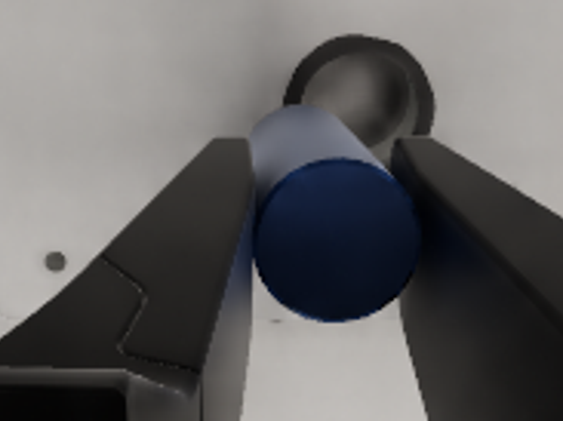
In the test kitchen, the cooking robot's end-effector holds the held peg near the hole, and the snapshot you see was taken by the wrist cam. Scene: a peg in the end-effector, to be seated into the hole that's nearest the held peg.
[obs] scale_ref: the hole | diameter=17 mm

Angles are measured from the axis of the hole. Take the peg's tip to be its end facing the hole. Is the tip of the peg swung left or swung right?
It's swung left.
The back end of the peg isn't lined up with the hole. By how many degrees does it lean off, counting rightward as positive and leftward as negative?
+3°
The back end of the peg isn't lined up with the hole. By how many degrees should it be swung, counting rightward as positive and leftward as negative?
-3°
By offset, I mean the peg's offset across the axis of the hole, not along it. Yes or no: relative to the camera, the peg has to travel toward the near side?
Yes
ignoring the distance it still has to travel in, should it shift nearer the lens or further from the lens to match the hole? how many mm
nearer the lens, 3 mm
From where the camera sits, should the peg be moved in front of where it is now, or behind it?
in front
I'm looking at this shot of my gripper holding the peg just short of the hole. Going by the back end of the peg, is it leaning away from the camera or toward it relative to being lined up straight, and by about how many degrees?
Toward the camera, 9°
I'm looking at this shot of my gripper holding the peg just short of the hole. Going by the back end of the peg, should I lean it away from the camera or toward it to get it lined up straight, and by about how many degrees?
Away from the camera, 9°
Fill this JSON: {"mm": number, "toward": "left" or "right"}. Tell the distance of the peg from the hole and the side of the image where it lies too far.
{"mm": 10, "toward": "left"}
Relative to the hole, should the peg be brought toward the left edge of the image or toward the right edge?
It should be brought toward the right edge.
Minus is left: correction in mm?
10 mm
